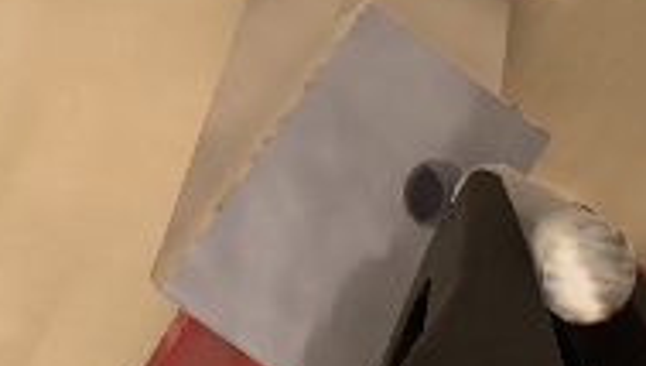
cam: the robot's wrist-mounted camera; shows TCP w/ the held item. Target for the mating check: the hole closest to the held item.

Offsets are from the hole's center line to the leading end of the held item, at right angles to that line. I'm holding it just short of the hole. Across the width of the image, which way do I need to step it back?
To the right.

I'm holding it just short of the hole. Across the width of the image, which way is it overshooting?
To the left.

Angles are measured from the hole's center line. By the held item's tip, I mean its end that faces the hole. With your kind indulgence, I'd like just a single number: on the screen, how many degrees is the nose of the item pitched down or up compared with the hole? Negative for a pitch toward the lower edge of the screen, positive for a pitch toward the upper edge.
+9°

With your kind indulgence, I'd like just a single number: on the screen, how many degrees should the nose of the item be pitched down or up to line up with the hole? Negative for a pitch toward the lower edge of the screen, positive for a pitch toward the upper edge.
-9°

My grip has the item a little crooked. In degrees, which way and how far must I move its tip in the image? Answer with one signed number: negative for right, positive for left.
4°

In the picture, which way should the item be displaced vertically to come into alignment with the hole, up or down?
Up

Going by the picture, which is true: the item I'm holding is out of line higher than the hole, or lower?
lower
